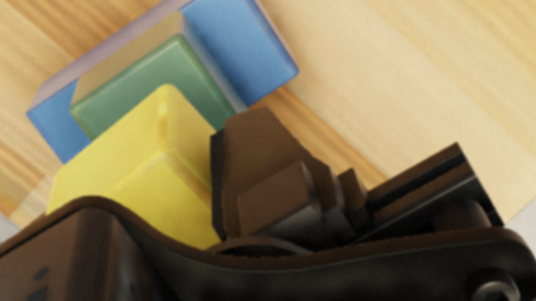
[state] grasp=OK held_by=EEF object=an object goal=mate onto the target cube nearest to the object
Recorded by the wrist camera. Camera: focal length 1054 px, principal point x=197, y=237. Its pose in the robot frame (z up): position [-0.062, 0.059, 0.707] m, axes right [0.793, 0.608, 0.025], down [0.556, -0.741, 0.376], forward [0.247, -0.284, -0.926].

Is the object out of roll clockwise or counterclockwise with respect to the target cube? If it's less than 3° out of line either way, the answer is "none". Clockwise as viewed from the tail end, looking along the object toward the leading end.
Counterclockwise

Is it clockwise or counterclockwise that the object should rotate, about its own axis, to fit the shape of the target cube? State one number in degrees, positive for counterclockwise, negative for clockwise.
-6

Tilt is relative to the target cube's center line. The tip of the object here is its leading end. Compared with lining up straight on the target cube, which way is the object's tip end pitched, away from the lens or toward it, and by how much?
Toward the lens, 8°

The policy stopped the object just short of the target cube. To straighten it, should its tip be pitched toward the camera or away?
Its tip should be pitched away from the camera.

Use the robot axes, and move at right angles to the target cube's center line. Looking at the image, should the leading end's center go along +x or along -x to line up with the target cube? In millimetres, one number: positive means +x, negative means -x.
-1.2

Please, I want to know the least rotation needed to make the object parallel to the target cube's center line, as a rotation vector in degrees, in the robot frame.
[-6, -4, 0]

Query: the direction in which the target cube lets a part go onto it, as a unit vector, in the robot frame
[0.00, 0.00, -1.00]

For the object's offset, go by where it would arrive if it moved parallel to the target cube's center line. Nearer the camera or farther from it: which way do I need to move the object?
Nearer the camera.

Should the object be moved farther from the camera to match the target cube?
No

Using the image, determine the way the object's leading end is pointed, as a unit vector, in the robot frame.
[-0.08, 0.11, -0.99]

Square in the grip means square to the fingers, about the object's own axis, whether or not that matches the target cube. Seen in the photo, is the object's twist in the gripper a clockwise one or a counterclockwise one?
It's a counterclockwise twist.

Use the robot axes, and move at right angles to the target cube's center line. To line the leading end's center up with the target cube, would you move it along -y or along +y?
+y
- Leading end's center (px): x=162, y=182
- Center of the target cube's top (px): x=164, y=130
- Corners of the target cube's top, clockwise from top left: x=65, y=110, x=180, y=32, x=261, y=149, x=149, y=222
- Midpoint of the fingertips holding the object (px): x=169, y=220
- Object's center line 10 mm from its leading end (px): x=162, y=208
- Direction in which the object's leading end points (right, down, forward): [-0.02, -0.50, 0.87]
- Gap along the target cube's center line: 27.3 mm
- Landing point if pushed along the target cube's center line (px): x=163, y=140
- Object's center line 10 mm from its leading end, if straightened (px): x=162, y=201
